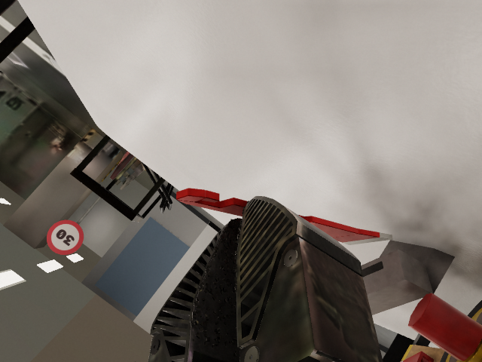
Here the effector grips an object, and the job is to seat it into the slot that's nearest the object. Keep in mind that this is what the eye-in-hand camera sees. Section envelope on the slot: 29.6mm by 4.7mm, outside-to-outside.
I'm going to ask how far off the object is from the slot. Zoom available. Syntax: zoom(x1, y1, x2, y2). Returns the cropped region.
zoom(290, 150, 440, 300)
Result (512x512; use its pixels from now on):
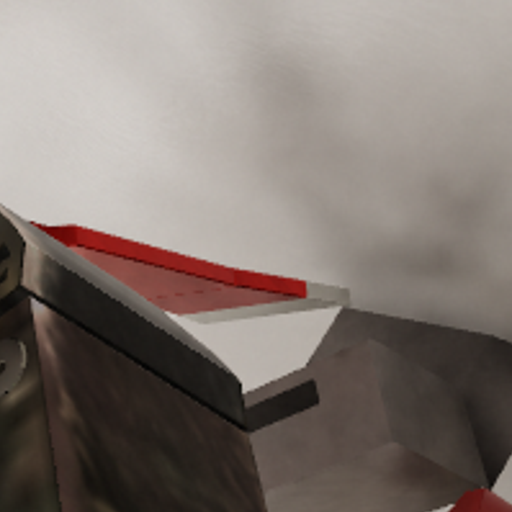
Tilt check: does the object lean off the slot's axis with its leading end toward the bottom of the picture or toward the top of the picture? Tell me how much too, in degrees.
Up, 8°
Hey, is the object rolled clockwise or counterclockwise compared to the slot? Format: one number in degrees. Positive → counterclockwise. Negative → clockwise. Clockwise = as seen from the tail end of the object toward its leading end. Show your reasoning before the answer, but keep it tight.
Across its leading end, its midline runs from (272, 298) to (274, 315)
Matched to the slot, that would run from (270, 298) to (276, 314)
So it's rolled about 15° clockwise
=> -15
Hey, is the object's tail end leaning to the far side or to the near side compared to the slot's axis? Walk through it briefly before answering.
Leading end at (273, 306)
50 mm back along its center line: (113, 267)
If it were straight, that would be at (73, 194)
The difference has a component of 56.6 px to the near side
At about 4.26 px/mm, that's 56.6 / 4.26 = 13.3 mm
Its tail end leans asin(13.3 / 50) = 15° that way, so its leading end points to the far side
=> Near side
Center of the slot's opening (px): (245, 421)
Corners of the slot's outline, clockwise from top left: (176, 438), (314, 378), (320, 403), (179, 462)
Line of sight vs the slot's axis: 42°
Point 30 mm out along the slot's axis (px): (127, 363)
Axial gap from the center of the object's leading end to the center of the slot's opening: 2.7 mm
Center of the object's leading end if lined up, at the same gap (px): (234, 416)
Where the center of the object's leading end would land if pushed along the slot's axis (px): (283, 312)
